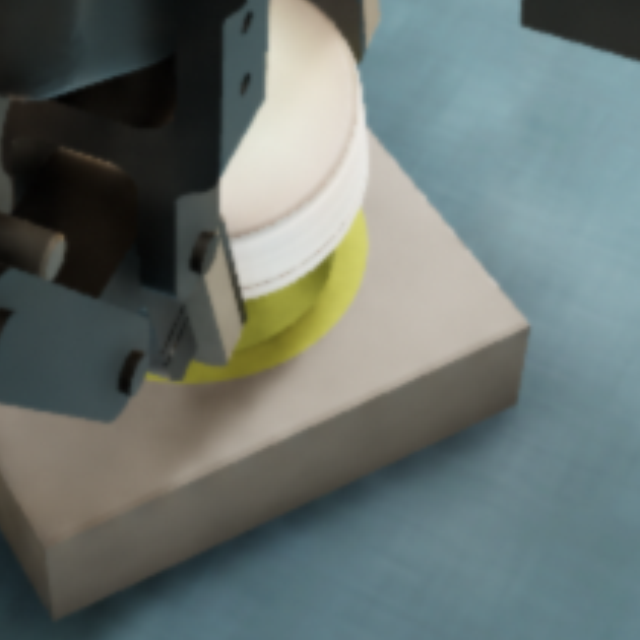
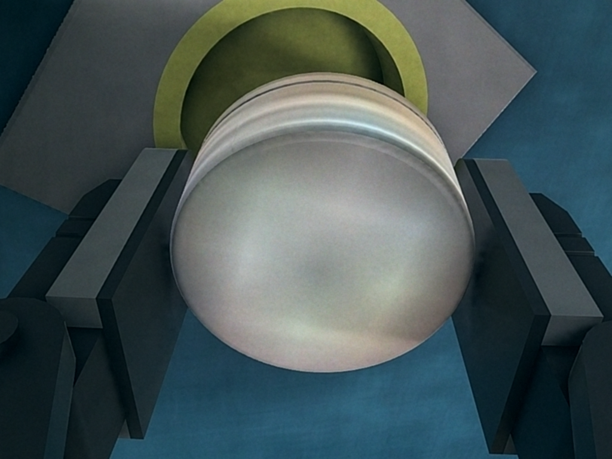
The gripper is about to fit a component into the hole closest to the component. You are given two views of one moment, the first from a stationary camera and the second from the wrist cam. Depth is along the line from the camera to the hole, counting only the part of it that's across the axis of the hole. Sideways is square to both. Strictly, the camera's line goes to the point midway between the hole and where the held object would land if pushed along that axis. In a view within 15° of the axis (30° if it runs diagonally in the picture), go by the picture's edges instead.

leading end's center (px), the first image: x=216, y=164
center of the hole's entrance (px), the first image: x=188, y=238
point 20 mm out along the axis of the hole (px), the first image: x=186, y=145
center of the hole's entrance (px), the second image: x=297, y=128
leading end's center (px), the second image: x=322, y=198
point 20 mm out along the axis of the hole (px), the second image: x=327, y=178
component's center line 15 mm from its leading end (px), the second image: x=321, y=254
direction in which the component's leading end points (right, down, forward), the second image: [0.03, -0.55, 0.83]
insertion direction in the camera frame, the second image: [-0.24, -0.53, 0.82]
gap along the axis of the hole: 0.018 m
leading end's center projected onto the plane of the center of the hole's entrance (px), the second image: x=296, y=151
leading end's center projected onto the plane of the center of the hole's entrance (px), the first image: x=216, y=249

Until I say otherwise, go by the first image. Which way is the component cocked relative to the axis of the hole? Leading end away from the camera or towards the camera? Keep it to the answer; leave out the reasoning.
away

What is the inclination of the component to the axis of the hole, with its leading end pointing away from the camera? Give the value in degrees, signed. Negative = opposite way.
15

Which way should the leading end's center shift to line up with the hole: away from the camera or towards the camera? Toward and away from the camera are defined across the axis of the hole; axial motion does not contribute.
away

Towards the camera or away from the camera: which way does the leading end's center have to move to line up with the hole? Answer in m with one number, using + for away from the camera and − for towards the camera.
0.002

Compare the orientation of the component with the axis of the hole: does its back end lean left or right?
left

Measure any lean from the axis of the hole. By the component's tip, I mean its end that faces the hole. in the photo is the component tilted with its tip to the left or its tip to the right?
right

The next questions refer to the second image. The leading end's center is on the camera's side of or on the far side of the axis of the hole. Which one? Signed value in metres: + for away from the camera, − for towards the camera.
0.004

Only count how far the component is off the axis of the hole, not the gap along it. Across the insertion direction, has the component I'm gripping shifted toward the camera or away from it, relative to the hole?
It has shifted away from the camera.
